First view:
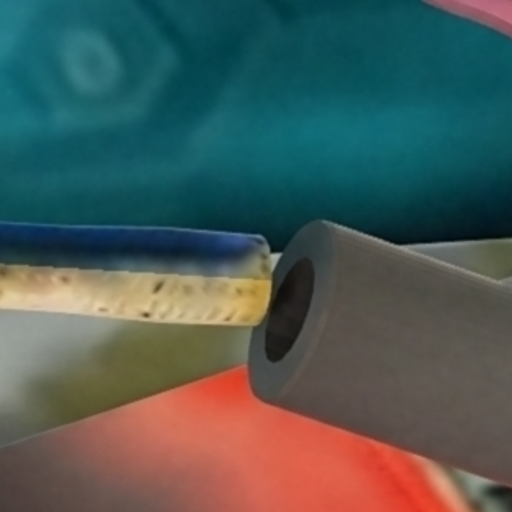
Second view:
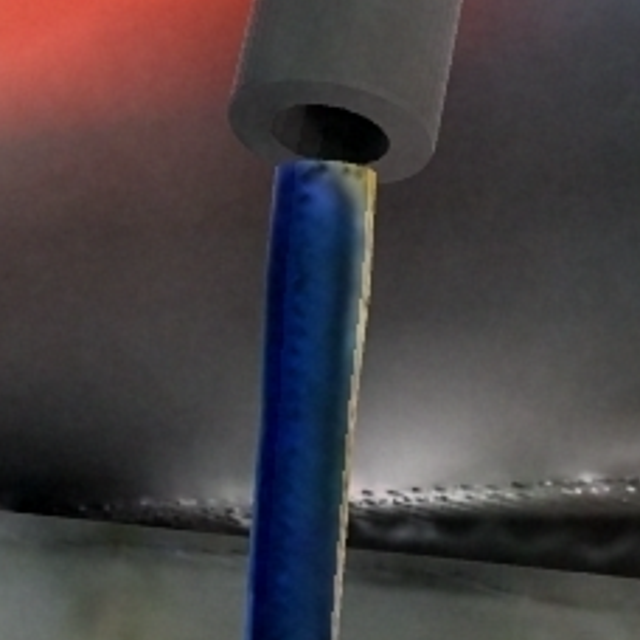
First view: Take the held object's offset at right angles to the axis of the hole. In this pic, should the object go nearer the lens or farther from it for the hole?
Farther
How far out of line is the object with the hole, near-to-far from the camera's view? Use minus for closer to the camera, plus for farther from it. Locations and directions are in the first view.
-1.3 mm
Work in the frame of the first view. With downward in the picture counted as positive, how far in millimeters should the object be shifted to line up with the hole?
+1.5 mm
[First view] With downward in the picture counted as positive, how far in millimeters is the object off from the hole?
-1.5 mm
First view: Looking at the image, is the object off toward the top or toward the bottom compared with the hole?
It's off toward the top of the image.
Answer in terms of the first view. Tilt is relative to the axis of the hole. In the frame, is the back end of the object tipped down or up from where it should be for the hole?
down
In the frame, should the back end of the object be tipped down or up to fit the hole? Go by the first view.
up
